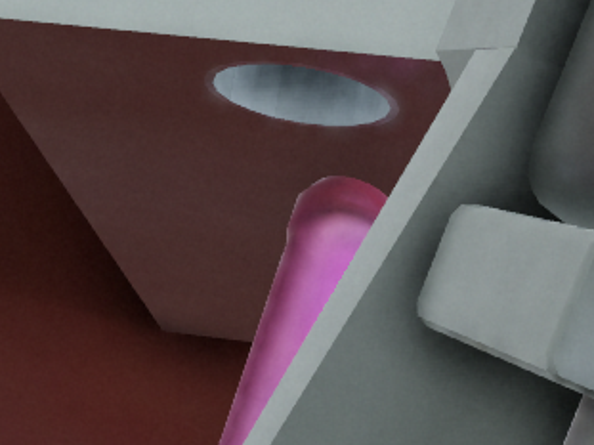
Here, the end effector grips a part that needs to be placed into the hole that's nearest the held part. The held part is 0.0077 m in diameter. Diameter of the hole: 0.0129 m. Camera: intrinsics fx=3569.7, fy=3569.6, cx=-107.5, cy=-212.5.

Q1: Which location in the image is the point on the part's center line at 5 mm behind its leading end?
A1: (334, 256)
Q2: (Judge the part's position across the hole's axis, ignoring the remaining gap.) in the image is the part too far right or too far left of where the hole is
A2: too far right
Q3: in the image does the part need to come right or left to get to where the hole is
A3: left
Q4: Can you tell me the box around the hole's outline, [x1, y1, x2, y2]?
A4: [213, 64, 389, 125]
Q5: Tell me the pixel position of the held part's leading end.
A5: (353, 199)
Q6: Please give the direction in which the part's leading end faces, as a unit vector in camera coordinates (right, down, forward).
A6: [0.34, -0.76, 0.55]
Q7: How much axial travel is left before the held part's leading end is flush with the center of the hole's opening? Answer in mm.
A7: 6.6 mm
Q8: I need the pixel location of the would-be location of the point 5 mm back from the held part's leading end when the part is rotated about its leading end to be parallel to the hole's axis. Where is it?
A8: (343, 265)
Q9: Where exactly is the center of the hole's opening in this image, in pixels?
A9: (301, 95)
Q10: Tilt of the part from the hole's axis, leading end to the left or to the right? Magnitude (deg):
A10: right, 8°
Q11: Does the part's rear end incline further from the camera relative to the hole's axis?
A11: no
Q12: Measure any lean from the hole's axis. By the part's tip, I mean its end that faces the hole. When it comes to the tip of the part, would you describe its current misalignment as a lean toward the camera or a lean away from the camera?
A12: Away
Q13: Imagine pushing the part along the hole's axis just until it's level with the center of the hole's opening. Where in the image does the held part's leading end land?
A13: (366, 114)
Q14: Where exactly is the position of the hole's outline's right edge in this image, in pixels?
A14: (390, 109)
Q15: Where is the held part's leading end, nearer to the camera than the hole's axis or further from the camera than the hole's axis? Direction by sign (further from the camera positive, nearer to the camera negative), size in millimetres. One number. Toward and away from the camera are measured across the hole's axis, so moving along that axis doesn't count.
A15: 1.9
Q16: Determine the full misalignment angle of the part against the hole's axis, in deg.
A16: 16°
